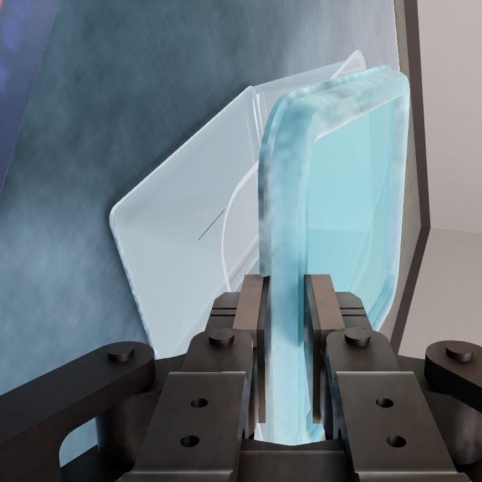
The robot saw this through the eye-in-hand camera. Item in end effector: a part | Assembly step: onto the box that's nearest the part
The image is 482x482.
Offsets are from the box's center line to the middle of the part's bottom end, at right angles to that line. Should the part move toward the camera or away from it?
away
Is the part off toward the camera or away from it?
toward
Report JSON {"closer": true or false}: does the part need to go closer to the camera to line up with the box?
{"closer": false}
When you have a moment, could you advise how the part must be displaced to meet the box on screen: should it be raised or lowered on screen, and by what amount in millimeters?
Lowered, 1.9 mm
